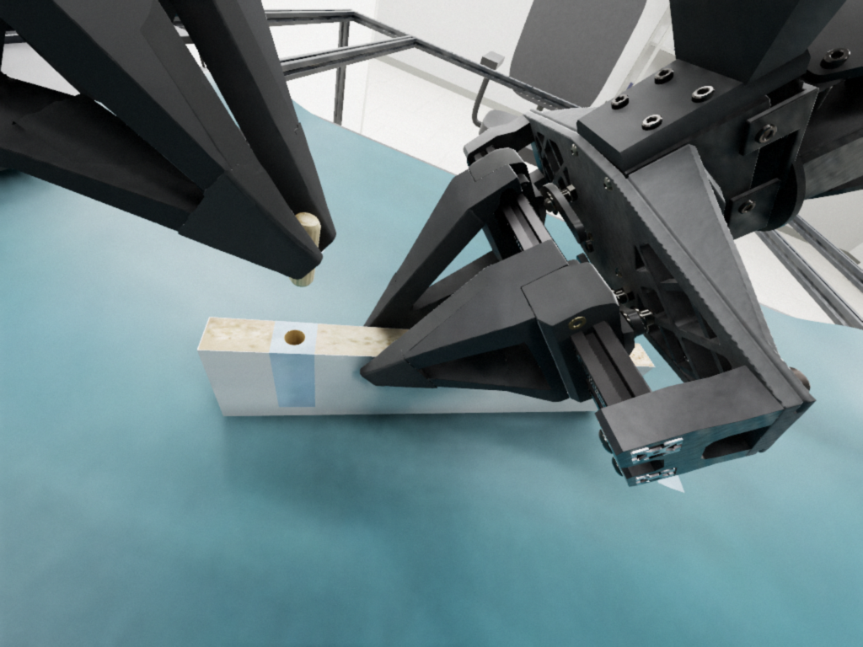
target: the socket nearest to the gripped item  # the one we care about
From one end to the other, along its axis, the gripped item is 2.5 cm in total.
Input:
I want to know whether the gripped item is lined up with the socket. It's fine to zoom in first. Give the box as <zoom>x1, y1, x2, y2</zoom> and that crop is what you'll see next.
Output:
<zoom>170, 180, 390, 400</zoom>
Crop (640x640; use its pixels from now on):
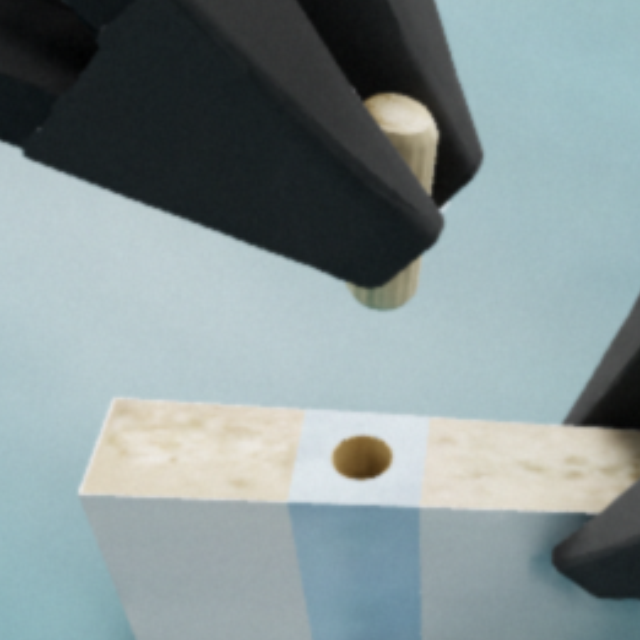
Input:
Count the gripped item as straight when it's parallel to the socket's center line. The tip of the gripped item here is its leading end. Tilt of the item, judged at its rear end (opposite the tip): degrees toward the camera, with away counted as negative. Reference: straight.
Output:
2°
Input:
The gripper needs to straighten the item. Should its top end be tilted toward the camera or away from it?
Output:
away
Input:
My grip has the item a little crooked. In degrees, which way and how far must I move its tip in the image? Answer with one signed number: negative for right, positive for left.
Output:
-3°
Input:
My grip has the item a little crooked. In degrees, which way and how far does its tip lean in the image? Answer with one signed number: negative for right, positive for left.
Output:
3°
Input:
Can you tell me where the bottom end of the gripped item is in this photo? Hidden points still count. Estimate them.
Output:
(380, 291)
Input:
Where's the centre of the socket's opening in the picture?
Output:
(362, 457)
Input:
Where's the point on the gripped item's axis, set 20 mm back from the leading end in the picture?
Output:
(393, 152)
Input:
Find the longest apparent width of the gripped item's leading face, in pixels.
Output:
72 px
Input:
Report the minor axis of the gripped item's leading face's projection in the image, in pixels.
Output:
47 px
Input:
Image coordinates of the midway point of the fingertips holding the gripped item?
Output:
(425, 150)
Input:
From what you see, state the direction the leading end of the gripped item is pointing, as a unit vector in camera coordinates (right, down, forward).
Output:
[-0.34, 0.62, 0.71]
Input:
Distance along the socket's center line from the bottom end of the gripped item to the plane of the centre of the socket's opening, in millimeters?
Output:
32.4 mm
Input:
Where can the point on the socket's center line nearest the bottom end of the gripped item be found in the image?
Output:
(359, 286)
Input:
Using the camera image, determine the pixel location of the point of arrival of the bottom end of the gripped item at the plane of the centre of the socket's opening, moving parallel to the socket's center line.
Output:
(380, 460)
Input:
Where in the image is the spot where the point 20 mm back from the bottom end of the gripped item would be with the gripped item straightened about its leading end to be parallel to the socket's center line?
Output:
(381, 147)
